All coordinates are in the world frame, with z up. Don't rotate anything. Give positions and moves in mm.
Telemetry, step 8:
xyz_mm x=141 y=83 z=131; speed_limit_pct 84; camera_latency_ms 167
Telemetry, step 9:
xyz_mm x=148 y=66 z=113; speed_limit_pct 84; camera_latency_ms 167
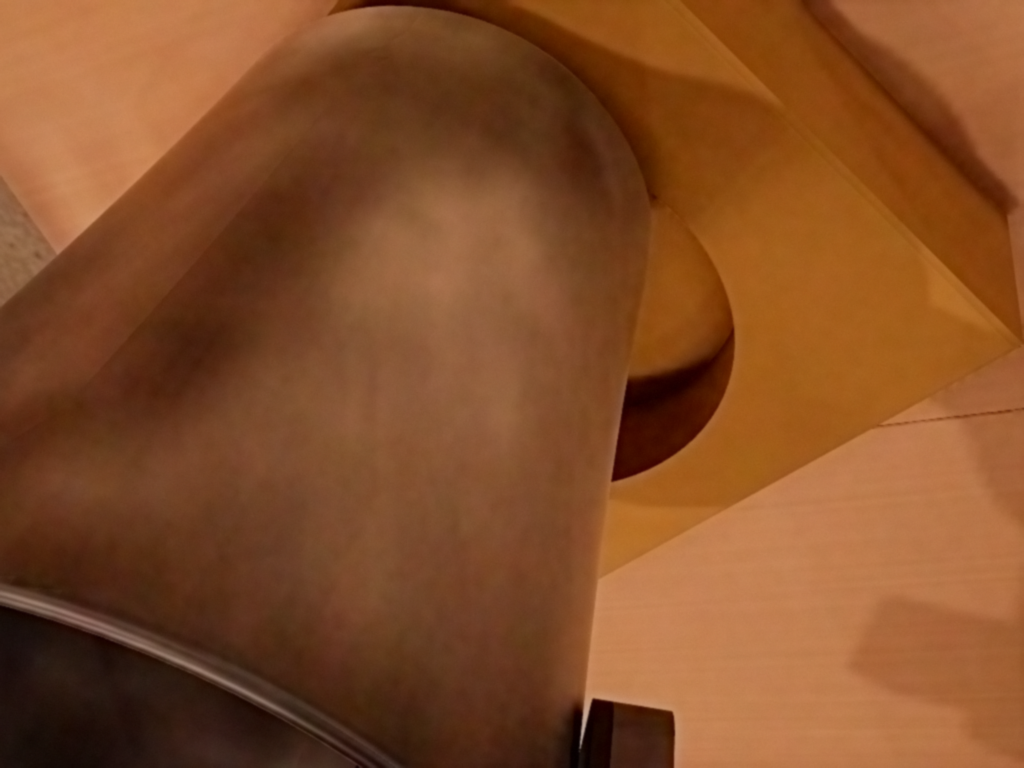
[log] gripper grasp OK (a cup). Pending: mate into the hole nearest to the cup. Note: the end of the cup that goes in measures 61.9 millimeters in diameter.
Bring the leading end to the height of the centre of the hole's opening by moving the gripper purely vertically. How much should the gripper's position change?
x=0 y=0 z=-5

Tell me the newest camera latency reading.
167 ms
